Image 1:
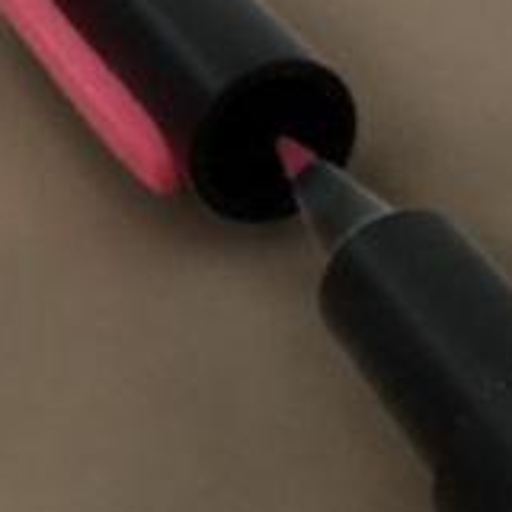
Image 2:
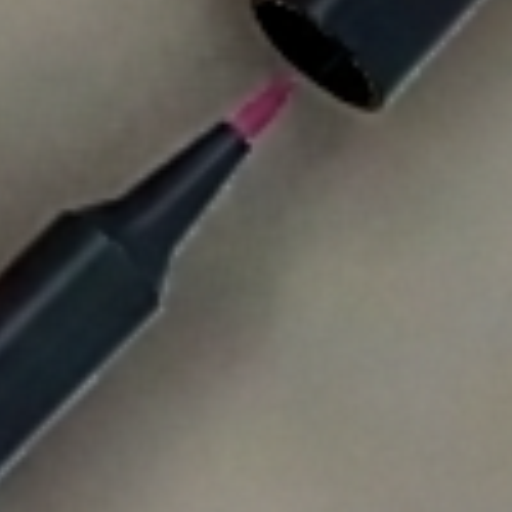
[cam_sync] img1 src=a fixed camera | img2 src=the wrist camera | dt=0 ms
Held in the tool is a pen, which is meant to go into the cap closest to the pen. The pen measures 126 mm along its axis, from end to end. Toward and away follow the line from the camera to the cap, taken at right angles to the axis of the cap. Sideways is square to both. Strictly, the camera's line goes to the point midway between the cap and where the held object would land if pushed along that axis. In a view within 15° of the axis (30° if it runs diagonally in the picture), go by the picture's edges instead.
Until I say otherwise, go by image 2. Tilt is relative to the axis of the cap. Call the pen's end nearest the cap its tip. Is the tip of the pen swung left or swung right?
It's swung right.

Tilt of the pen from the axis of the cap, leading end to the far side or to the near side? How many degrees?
2.9 degrees to the far side

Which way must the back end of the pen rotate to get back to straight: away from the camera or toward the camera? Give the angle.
Away from the camera, 2.9°

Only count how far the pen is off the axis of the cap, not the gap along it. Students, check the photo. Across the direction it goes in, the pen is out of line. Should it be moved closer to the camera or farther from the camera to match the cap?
Farther

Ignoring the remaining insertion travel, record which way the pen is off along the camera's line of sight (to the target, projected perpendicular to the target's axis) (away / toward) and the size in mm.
Toward, 1.9 mm
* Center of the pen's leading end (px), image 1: (281, 140)
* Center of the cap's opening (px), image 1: (275, 144)
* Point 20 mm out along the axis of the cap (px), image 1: (440, 331)
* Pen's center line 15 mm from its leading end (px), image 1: (390, 275)
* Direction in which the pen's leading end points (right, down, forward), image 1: [-0.38, -0.43, 0.82]
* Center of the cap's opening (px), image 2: (314, 52)
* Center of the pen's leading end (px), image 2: (293, 78)
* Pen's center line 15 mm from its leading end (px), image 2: (118, 252)
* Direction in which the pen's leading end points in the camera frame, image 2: [0.71, -0.69, 0.14]
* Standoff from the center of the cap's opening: 2.6 mm
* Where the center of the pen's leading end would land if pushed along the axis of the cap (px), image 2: (322, 47)
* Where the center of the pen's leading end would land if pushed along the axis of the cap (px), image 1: (262, 119)

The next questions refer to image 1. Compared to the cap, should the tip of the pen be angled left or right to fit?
Left.

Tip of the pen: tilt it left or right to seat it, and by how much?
Left by 1.5°
